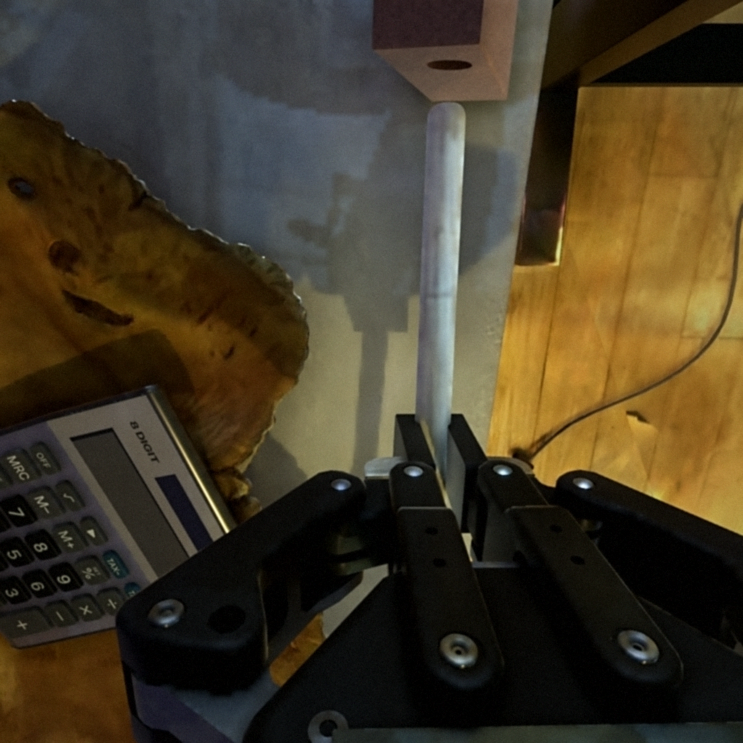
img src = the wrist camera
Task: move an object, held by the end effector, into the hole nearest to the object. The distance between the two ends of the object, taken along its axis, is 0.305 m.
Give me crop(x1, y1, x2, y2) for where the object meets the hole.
crop(340, 30, 560, 250)
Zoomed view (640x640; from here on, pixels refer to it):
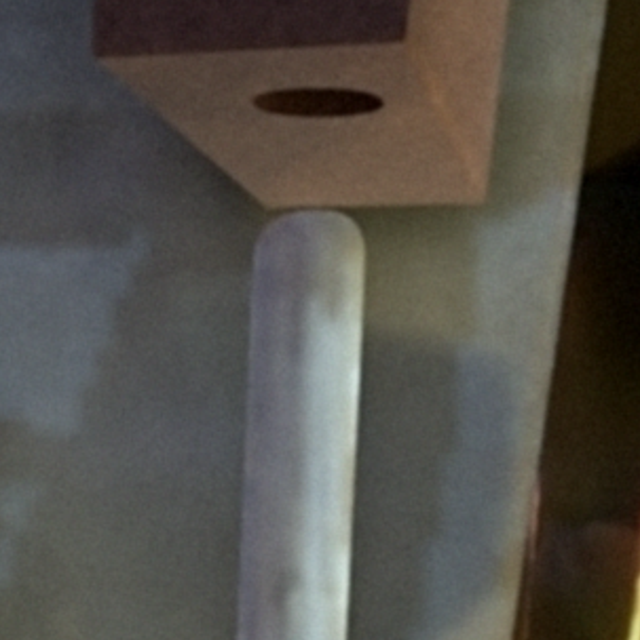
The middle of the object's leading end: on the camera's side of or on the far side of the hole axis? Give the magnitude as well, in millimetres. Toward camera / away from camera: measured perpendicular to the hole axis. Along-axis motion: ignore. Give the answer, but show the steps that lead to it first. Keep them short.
Leading end at [311, 214], hole at [317, 103]
Gap along the axis ≈ 10.5 mm
Pushed straight in, it lands at [320, 96]
Its miss has a component of 6.3 px towards the camera
Scale that way ≈ 2.73 px/mm
Offset = 6.3 / 2.73 = 2.3 mm
Final answer: 2.3 mm to the camera's side
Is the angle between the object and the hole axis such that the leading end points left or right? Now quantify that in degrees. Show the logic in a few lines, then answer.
Leading end at [311, 214]
30 mm back along its center line: [299, 521]
If it were straight, that would be at [285, 525]
The difference has a component of 13.2 px right
At about 9.53 px/mm, that's 13.2 / 9.53 = 1.4 mm
Its tail end leans asin(1.4 / 30) = 3° that way, so its leading end points left
Final answer: 3 deg left
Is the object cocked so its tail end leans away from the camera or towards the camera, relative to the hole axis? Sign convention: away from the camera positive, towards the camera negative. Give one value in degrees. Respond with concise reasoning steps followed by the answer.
If it were straight, the object would be seen about 80° from end-on
It's seen about 71° from end-on
Its tail end leans 80 - 71 = 9° towards the camera, so its leading end points away from the camera
Final answer: -9
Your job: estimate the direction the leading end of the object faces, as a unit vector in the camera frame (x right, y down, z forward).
[0.02, -0.99, -0.15]
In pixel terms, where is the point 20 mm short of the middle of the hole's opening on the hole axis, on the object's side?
[299, 319]
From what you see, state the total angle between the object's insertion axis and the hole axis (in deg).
10
